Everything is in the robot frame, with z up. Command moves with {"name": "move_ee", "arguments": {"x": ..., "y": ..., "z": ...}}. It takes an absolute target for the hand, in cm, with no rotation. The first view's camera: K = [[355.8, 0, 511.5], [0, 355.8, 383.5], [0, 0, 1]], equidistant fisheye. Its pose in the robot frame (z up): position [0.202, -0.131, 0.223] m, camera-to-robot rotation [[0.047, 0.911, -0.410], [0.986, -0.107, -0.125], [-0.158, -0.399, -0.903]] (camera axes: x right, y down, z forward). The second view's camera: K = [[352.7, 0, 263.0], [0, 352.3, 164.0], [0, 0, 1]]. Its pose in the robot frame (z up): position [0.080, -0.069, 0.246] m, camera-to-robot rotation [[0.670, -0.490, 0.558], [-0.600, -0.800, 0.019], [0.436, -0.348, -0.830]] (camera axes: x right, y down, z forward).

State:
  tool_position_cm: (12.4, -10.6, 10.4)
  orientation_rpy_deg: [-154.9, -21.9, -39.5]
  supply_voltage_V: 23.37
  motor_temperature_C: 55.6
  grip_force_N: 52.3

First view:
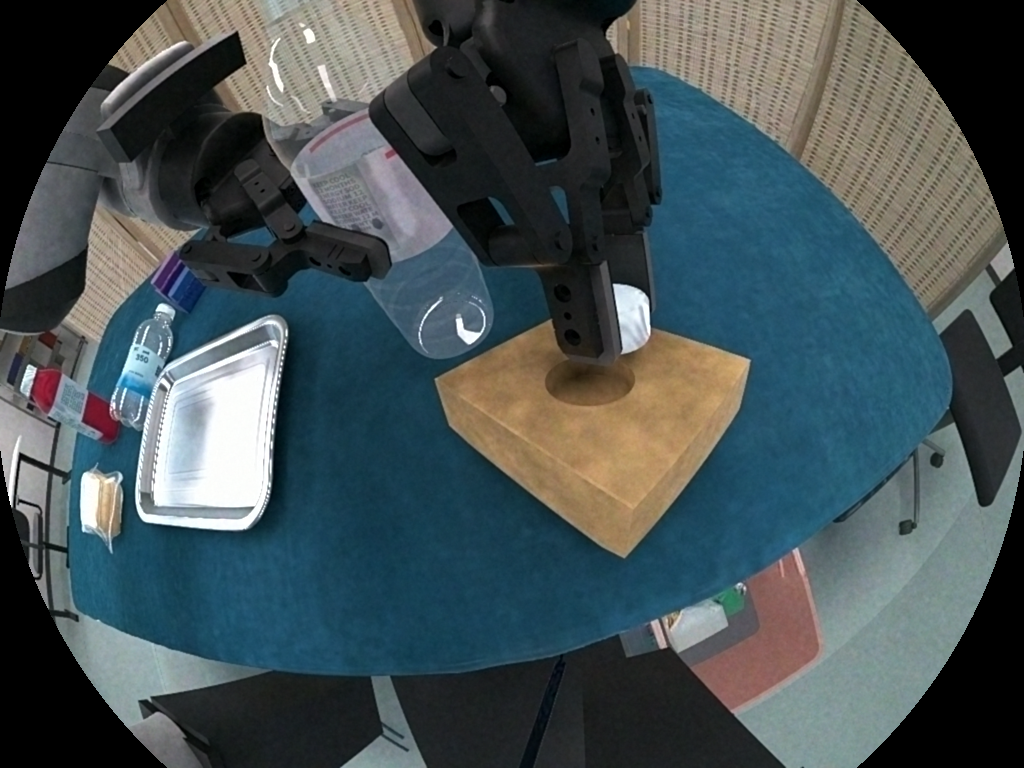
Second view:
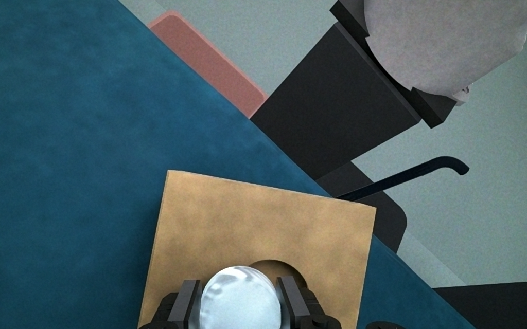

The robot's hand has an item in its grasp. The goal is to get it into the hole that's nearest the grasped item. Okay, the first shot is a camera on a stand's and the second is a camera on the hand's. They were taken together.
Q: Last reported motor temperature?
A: 55.6 C

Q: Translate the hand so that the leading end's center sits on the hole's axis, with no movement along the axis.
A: {"name": "move_ee", "arguments": {"x": 13.1, "y": -11.7, "z": 10.9}}
